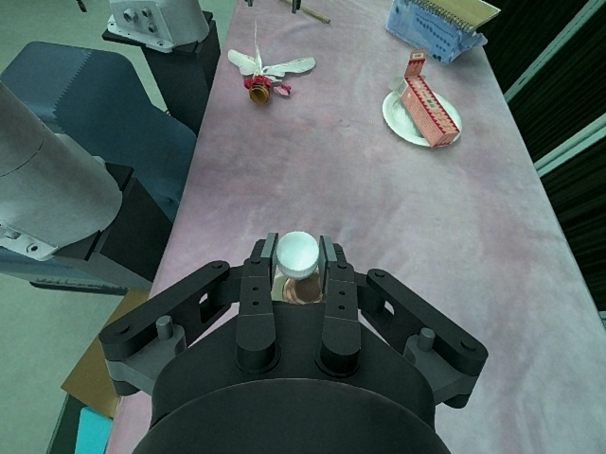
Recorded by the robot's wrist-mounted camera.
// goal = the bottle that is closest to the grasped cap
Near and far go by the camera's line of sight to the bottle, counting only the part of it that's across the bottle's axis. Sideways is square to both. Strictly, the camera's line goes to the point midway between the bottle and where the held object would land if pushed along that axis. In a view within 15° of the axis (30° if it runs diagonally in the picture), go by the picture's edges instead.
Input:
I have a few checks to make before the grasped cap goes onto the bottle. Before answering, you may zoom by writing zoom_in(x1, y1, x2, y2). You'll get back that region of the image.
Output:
zoom_in(250, 220, 370, 340)
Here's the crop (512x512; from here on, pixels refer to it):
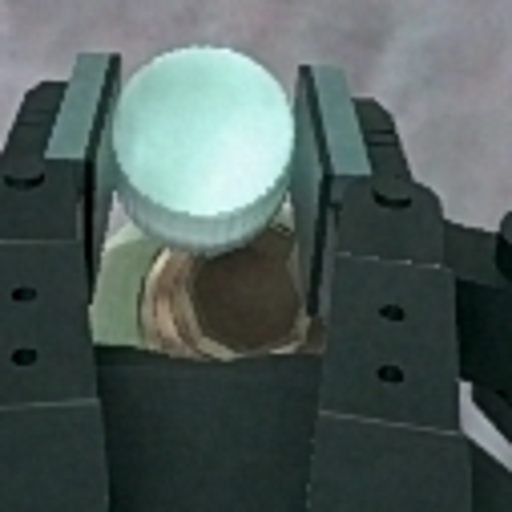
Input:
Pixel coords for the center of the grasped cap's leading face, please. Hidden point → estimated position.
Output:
(202, 168)
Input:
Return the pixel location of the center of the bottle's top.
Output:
(253, 286)
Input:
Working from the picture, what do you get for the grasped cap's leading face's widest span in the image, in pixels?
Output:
178
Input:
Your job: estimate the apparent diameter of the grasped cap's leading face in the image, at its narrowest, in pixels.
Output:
166
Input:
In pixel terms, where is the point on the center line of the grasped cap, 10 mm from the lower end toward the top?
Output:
(202, 143)
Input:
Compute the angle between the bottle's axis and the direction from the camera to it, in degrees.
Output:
14
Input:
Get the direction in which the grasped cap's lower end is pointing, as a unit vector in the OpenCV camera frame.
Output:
[-0.03, 0.49, 0.87]
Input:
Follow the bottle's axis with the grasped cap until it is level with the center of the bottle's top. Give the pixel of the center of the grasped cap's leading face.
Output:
(194, 196)
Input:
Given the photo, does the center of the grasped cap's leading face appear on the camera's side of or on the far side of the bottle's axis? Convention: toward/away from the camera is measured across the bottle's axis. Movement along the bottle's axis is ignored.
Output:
Far side
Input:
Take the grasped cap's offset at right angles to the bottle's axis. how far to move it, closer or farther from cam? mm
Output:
closer, 11 mm
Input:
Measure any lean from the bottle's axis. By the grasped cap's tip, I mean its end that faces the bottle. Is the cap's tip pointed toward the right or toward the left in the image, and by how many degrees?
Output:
Toward the right, 5°
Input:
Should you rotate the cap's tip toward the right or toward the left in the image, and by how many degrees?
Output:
Toward the left, 5°
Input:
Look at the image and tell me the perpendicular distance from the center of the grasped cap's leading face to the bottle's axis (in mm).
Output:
18
